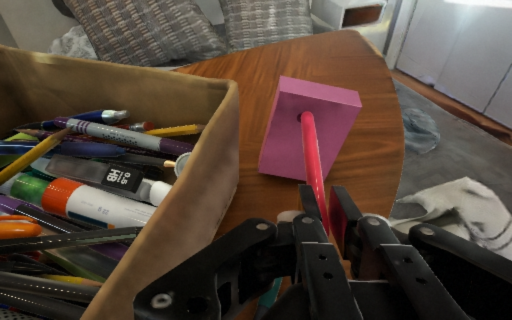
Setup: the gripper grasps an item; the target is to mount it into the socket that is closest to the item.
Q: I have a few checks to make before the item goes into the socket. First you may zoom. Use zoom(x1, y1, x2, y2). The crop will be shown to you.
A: zoom(250, 80, 350, 180)
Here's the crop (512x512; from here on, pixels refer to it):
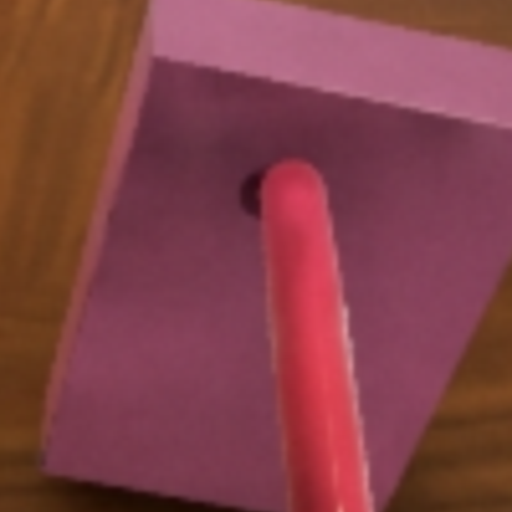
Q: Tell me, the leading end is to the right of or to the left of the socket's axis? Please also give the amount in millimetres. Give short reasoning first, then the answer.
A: Leading end at (290, 177), socket at (273, 194)
Gap along the axis ≈ 9.5 mm
Pushed straight in, it lands at (288, 139)
Its miss has a component of 17.7 px to the right
Scale that way ≈ 6.87 px/mm
Offset = 17.7 / 6.87 = 2.6 mm
=> 2.6 mm right
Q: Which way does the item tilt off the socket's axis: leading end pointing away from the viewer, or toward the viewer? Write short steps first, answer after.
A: Leading end at (290, 177)
50 mm back along its center line: (322, 443)
If it were straight, that would be at (308, 425)
The difference has a component of 18.9 px away from the viewer
At about 5.95 px/mm, that's 18.9 / 5.95 = 3.2 mm
Its rear end leans asin(3.2 / 50) = 4° that way, so its leading end points toward the viewer
=> toward
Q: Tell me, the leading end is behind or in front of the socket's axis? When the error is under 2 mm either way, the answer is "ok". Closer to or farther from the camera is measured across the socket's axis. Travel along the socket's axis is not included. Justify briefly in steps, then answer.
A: Leading end at (290, 177), socket at (273, 194)
Gap along the axis ≈ 9.5 mm
Pushed straight in, it lands at (288, 139)
Its miss has a component of 53.4 px toward the viewer
Scale that way ≈ 5.58 px/mm
Offset = 53.4 / 5.58 = 9.6 mm
=> in front
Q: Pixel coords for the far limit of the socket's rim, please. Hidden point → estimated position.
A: (275, 222)
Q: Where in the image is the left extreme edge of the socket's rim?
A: (238, 197)
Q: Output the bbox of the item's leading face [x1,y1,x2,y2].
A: [262, 155, 319, 199]
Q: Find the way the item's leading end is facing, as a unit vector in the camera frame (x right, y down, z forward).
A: [0.04, -0.73, 0.68]
